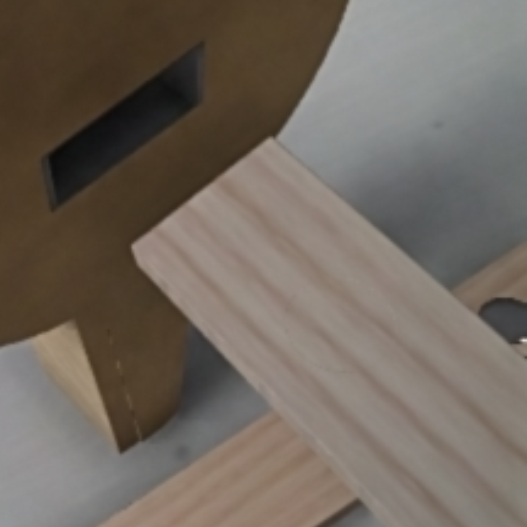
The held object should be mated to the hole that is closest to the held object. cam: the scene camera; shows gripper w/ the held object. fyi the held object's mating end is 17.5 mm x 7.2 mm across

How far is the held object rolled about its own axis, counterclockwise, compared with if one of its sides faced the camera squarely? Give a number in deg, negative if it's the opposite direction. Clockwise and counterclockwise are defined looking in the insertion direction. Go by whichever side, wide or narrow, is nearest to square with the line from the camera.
-11

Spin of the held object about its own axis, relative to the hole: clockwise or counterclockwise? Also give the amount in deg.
Counterclockwise, 12°

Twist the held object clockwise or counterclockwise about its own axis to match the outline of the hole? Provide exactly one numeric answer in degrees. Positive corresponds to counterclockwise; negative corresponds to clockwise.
-12

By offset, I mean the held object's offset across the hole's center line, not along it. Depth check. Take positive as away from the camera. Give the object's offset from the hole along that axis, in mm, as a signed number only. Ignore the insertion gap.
+1.8

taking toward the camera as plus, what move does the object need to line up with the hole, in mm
+1.8 mm

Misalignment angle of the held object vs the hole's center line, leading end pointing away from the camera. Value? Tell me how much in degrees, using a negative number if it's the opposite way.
-8

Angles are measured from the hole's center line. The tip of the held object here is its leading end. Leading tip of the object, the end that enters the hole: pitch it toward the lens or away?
Away

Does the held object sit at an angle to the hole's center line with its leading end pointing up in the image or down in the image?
Up

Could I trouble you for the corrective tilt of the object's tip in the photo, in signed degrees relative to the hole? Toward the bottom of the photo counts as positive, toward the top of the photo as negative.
+6°
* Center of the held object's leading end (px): (200, 201)
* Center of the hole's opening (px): (125, 129)
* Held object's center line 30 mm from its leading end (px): (452, 445)
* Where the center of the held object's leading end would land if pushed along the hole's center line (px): (124, 141)
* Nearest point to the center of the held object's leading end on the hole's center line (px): (202, 188)
